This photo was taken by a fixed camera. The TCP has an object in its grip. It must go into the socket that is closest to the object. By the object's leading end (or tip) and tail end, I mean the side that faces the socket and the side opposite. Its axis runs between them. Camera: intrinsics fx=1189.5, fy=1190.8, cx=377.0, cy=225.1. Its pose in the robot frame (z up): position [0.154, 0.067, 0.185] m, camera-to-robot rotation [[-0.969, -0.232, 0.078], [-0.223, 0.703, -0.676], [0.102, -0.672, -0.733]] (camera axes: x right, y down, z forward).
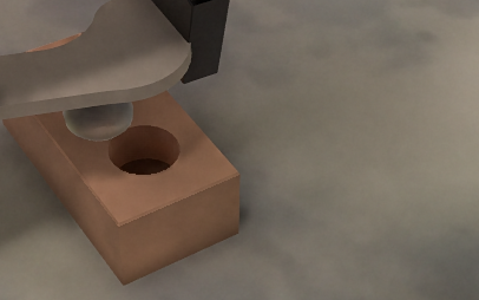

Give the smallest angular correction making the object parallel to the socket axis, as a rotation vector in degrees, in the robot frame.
[0, -1, 0]
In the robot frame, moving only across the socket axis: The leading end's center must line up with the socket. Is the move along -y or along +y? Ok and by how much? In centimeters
0.86 cm -y
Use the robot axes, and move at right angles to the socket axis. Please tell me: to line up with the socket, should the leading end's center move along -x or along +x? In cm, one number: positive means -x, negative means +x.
+0.47
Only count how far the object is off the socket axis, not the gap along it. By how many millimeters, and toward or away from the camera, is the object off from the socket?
6.0 mm toward the camera.
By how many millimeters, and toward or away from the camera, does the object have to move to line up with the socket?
6.0 mm away from the camera.
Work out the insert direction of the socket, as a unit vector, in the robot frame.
[0.00, 0.00, -1.00]
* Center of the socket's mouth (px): [144, 149]
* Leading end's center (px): [100, 126]
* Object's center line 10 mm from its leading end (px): [95, 85]
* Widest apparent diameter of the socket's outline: 72 px
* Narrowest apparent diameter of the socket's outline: 49 px
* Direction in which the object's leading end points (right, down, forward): [-0.08, 0.68, 0.73]
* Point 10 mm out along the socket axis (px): [141, 112]
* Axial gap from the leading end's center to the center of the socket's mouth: 1.23 cm
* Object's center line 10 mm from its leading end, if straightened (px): [96, 85]
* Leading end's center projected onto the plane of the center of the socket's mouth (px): [104, 173]
